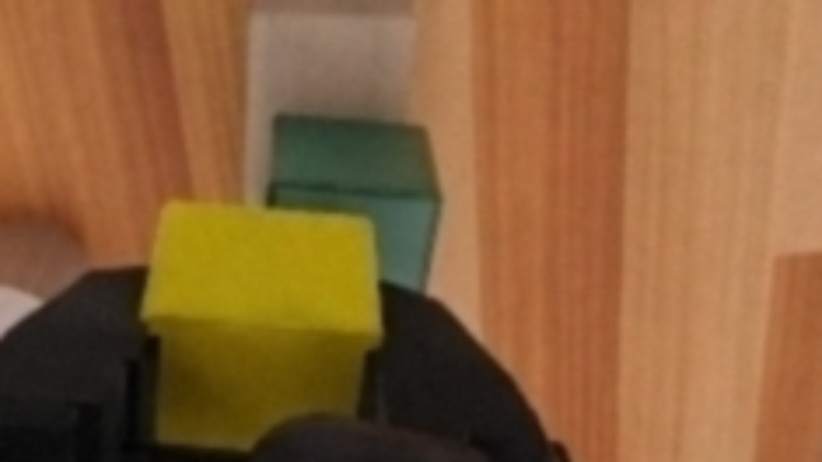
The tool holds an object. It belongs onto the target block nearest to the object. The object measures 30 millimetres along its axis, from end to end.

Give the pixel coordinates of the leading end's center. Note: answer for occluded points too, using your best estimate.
x=259, y=292
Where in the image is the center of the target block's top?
x=345, y=267
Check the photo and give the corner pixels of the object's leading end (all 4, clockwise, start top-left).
x=163, y=196, x=373, y=213, x=347, y=380, x=156, y=363
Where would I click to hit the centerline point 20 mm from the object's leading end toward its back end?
x=254, y=371
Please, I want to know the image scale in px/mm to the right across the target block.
6.1
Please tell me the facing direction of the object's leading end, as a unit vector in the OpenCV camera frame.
[0.08, -0.55, 0.83]
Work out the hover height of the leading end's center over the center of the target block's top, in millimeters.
25.5
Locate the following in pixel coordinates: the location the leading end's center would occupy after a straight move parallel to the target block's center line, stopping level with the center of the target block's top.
x=264, y=213
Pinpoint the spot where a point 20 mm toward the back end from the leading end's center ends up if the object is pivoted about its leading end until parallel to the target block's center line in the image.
x=254, y=369
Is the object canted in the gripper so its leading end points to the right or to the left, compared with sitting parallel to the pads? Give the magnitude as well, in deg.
0 degrees
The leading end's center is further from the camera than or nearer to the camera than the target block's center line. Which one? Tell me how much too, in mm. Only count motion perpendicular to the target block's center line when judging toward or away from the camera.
9.9 mm nearer
